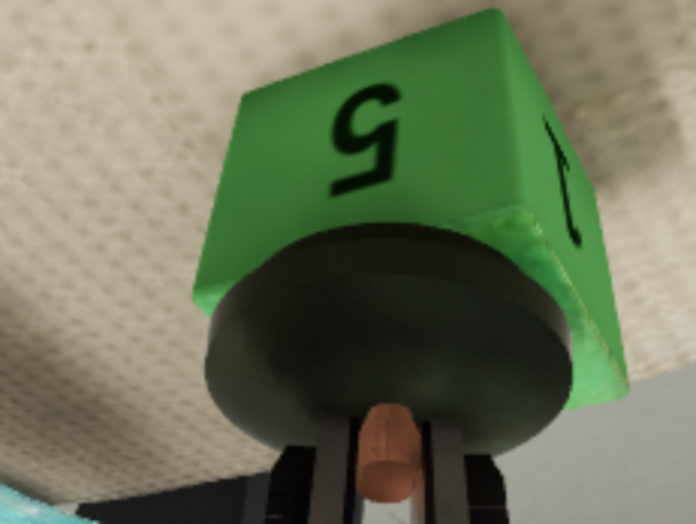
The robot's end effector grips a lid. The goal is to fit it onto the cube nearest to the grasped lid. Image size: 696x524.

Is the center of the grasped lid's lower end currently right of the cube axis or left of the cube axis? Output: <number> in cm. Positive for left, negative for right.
0.7
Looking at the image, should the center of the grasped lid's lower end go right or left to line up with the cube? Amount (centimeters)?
0.7 cm right
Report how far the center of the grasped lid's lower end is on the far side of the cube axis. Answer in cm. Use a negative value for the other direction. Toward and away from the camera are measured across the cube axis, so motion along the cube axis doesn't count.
-1.3
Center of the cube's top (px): (424, 357)
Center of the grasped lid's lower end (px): (390, 325)
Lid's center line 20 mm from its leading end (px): (387, 416)
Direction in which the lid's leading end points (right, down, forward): [0.05, -0.66, 0.75]
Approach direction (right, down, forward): [0.06, -0.66, 0.75]
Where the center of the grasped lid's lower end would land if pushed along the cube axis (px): (390, 317)
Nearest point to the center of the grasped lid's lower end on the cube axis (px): (424, 365)
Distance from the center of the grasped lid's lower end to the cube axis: 1.5 cm
